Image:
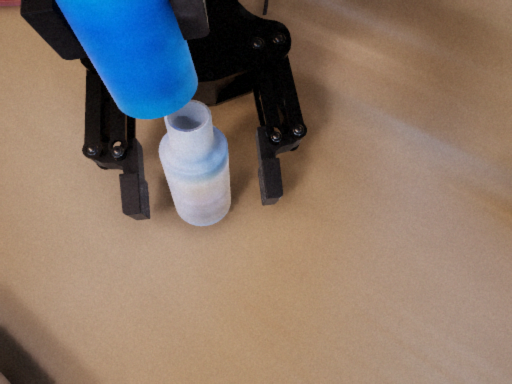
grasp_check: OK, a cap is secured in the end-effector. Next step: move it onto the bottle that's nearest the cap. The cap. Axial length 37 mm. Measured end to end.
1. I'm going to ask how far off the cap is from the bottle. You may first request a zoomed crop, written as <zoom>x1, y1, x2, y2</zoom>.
<zoom>20, 0, 250, 230</zoom>
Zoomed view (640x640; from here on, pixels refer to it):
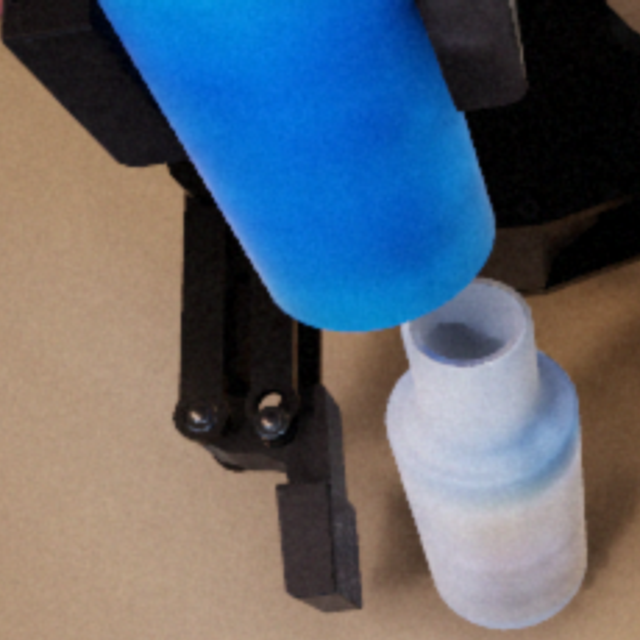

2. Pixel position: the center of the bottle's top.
(467, 323)

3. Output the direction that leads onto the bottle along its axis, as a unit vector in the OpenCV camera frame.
[-0.03, 0.53, 0.85]

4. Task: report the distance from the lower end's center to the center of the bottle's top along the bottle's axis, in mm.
13.8 mm

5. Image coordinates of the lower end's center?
(379, 243)

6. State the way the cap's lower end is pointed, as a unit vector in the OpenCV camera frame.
[0.10, 0.52, 0.85]

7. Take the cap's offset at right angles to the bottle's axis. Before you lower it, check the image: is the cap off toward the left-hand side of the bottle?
Yes

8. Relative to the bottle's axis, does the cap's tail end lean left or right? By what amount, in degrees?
left, 7 degrees

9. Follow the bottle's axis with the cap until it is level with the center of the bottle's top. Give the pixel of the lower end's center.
(402, 330)
